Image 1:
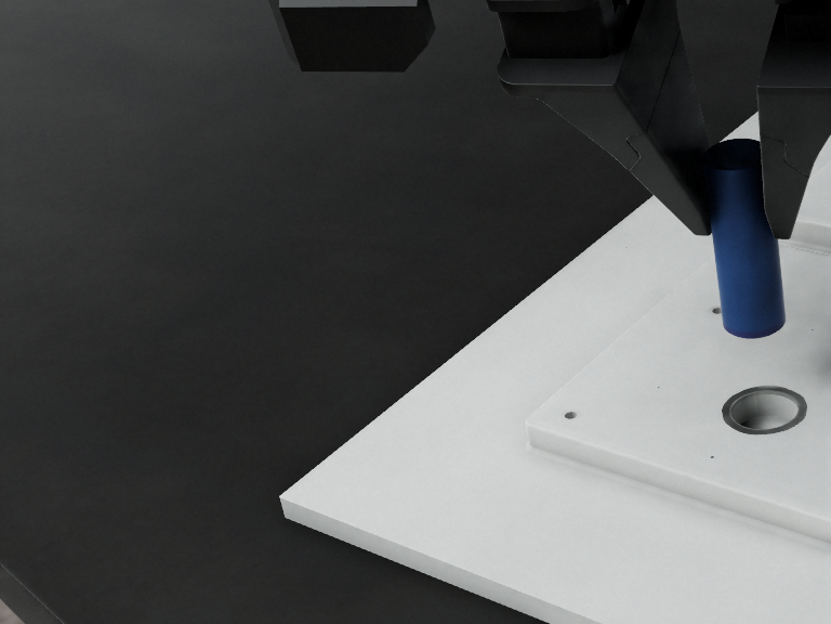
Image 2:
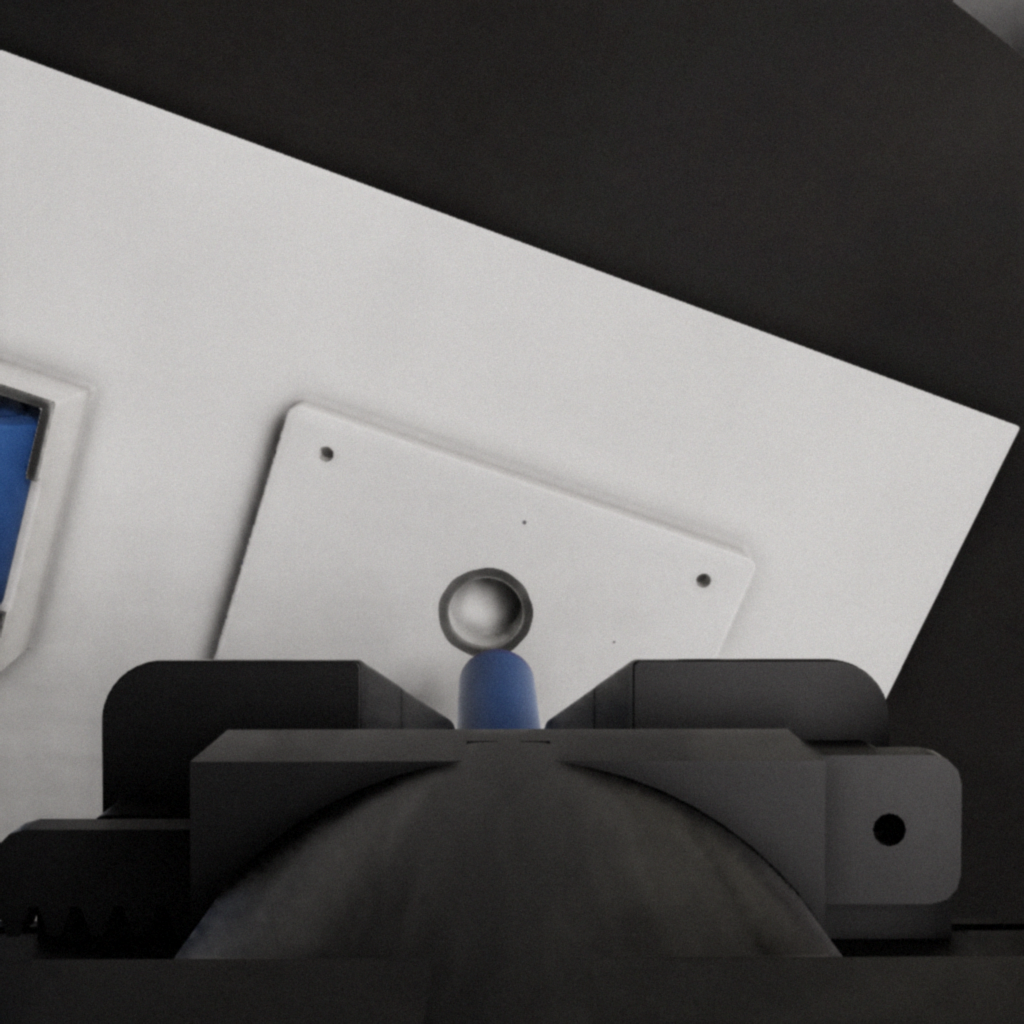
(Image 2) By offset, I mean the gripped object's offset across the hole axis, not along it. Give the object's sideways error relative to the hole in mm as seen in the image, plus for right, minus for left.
+2.2 mm

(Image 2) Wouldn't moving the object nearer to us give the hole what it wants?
Yes
